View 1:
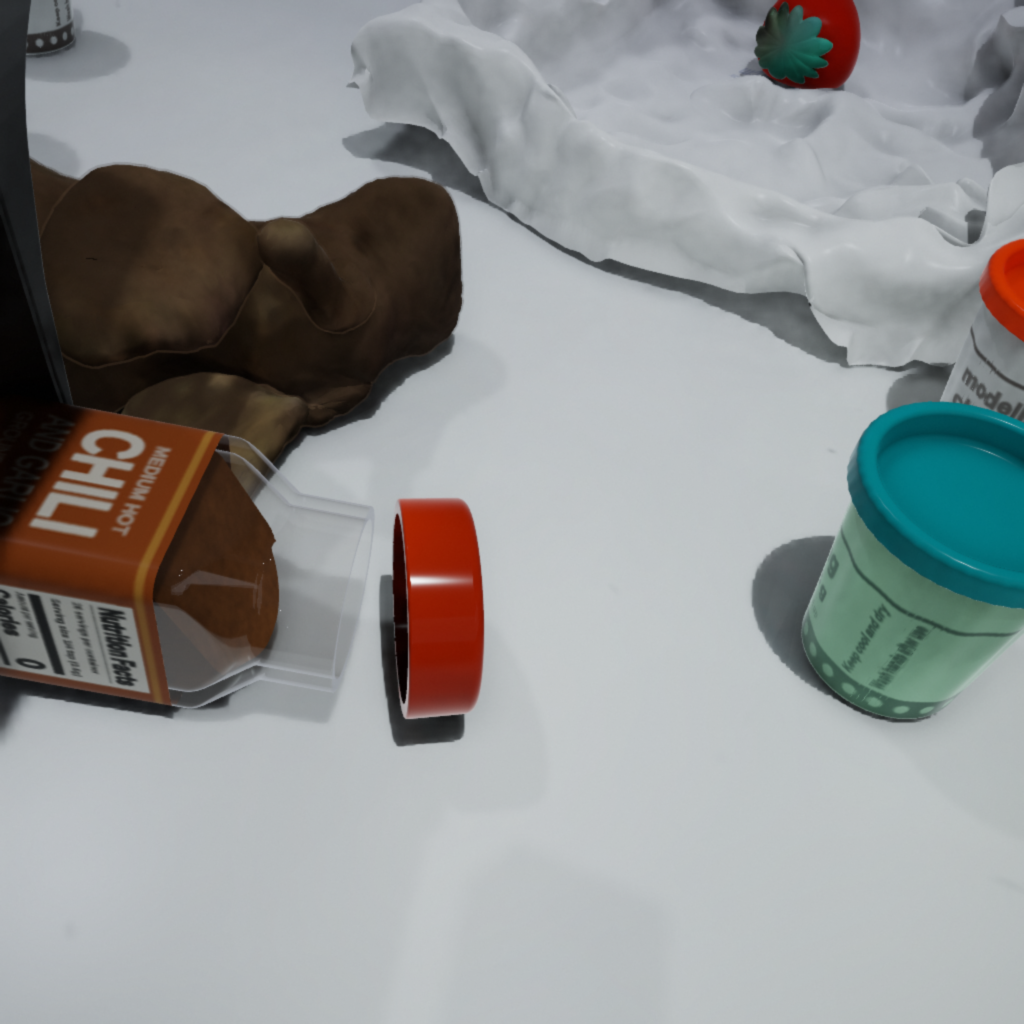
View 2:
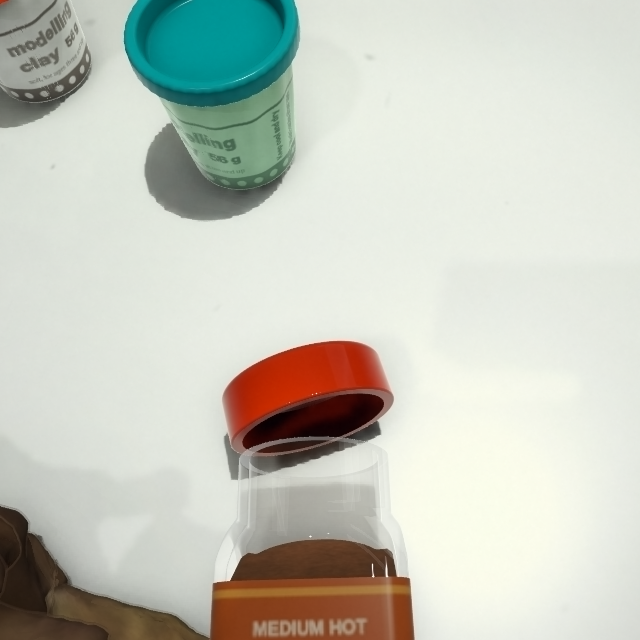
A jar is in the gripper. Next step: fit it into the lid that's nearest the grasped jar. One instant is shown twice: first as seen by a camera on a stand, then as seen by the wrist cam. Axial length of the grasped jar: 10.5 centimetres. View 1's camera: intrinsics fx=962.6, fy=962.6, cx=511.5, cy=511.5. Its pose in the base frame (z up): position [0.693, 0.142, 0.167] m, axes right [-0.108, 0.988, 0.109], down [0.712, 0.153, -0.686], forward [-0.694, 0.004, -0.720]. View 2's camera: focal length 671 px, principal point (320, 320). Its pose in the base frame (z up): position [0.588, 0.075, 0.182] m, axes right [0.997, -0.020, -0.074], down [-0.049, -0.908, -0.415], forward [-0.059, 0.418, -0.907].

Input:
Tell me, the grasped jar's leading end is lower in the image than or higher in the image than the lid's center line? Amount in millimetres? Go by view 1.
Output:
2 mm higher
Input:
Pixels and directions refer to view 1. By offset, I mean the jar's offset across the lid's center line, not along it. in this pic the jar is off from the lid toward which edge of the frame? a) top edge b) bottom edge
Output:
a
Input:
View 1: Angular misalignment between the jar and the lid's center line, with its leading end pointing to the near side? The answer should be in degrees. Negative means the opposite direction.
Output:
7
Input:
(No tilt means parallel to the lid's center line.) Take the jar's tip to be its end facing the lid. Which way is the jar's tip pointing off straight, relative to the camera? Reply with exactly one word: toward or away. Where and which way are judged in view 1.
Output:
toward
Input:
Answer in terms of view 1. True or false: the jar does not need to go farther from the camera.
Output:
True
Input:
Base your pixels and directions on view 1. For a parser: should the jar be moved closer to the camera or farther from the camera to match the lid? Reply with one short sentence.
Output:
It should be moved closer to the camera.
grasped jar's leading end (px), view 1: (355, 598)
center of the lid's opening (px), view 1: (400, 607)
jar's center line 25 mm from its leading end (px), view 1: (231, 576)
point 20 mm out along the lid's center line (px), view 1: (298, 613)
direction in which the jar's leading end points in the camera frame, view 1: [0.98, 0.18, 0.04]
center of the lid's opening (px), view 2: (313, 424)
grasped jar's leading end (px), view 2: (313, 459)
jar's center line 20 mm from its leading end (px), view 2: (315, 540)
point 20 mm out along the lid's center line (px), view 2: (335, 499)
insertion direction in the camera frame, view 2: [-0.27, -0.87, 0.42]
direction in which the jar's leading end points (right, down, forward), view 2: [-0.02, -0.89, 0.46]
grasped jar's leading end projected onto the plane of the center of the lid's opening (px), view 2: (304, 426)
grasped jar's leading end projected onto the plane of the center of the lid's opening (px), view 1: (400, 596)
